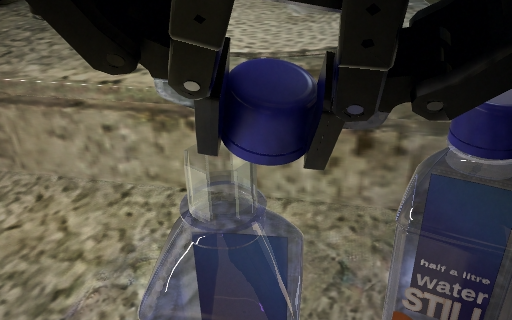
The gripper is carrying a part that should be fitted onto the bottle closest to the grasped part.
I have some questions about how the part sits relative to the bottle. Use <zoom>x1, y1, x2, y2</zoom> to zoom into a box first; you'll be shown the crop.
<zoom>120, 0, 370, 250</zoom>
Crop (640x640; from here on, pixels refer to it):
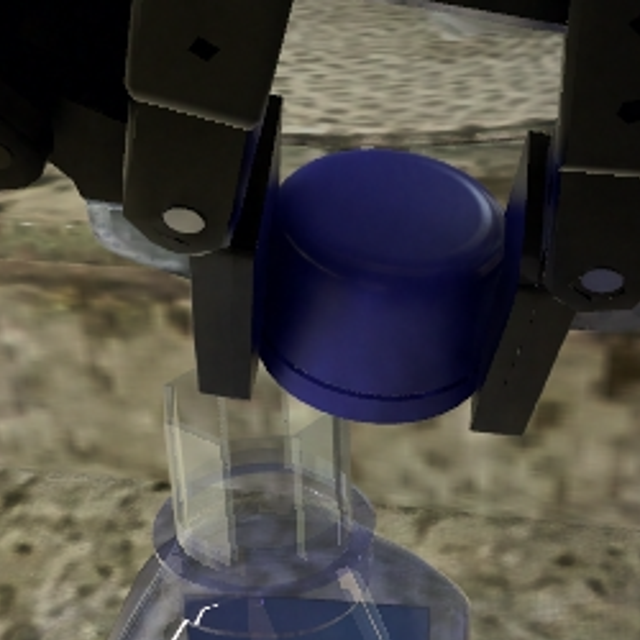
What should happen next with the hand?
Swing the part's tail end 7 degrees left and 13 degrees away from the camera, pivoting on its leading end. Move the part 16.3 mm left and 4.4 mm toward the camera. Then guide it straight on.
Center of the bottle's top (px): (254,395)
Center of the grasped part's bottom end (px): (372,343)
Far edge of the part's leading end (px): (368,273)
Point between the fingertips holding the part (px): (372,345)
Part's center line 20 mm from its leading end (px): (391,221)
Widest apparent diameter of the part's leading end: 231 px
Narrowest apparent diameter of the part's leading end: 147 px
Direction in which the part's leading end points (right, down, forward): [-0.11, 0.73, 0.68]
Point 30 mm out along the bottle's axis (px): (239,182)
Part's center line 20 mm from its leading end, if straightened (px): (369,205)
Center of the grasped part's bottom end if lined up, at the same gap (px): (252,364)
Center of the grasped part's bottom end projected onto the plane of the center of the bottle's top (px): (372,374)
